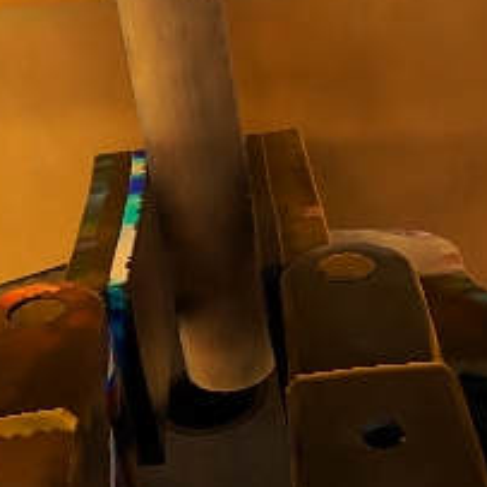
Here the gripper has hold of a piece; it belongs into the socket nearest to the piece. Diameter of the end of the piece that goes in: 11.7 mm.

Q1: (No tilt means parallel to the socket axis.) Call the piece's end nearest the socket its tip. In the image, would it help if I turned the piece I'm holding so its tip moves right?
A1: Yes
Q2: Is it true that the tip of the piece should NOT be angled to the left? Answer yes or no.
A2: yes
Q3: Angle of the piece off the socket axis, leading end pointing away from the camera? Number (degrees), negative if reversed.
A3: -2
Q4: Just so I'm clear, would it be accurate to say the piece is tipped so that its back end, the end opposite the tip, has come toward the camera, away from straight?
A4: No
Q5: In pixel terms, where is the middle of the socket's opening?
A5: (210, 397)
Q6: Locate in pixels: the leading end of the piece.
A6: (231, 368)
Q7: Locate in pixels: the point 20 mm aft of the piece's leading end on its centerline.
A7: (209, 232)
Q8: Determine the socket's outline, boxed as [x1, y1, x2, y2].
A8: [162, 367, 258, 429]
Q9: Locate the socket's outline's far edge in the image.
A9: (204, 369)
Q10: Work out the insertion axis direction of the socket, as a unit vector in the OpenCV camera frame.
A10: [0.20, 0.85, 0.49]
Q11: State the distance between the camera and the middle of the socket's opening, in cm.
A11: 15.6 cm
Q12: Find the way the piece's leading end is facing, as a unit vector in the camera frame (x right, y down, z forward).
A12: [0.15, 0.88, 0.46]
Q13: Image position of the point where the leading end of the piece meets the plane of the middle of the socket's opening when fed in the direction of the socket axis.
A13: (237, 391)
